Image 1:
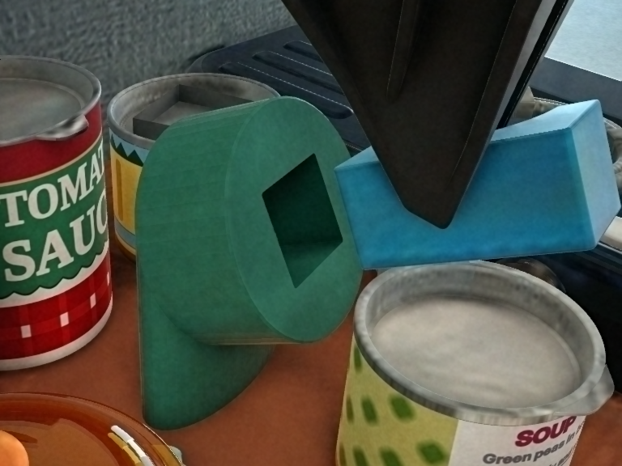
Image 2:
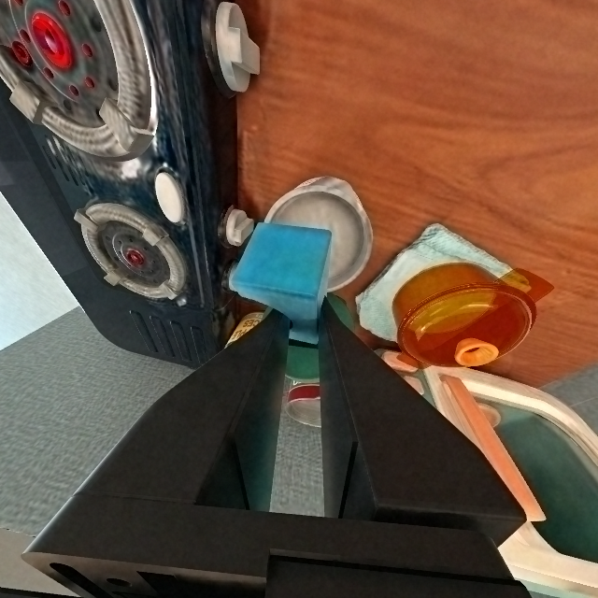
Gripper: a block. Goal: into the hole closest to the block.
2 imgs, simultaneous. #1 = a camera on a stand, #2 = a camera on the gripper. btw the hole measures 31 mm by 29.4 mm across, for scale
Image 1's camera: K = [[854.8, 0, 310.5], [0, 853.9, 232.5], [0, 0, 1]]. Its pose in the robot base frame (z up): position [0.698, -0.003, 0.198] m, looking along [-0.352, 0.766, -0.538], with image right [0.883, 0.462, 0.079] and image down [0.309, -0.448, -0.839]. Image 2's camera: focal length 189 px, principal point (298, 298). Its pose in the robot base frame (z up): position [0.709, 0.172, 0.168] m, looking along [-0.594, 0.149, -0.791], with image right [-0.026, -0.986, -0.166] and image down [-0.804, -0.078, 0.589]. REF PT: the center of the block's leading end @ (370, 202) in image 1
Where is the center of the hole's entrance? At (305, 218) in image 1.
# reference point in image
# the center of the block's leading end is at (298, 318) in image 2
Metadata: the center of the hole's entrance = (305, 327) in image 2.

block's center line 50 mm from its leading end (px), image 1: (546, 178)
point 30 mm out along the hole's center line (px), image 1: (397, 208)
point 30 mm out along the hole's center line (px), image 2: (302, 310)
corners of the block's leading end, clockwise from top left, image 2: (282, 294), (326, 302), (317, 345), (270, 334)
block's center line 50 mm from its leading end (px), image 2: (287, 274)
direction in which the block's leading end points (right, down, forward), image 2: [0.09, 0.45, 0.89]
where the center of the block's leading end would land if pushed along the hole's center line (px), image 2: (301, 328)
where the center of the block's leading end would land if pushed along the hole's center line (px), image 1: (308, 210)
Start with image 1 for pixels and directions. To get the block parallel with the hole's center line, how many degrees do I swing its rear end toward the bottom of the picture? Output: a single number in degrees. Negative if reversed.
1
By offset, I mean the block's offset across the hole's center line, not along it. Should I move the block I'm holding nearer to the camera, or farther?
I should move it nearer.
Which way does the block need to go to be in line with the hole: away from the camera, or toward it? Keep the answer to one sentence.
It needs to go toward the camera.
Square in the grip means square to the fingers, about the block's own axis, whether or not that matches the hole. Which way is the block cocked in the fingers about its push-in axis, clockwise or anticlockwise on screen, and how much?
clockwise, 11°
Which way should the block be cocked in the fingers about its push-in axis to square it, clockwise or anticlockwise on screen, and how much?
anticlockwise, 11°
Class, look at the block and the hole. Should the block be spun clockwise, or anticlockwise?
anticlockwise
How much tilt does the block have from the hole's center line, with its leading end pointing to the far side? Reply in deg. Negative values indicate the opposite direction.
1
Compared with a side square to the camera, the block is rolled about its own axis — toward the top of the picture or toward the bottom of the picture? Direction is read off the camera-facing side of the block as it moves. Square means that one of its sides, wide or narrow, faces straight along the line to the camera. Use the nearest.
down
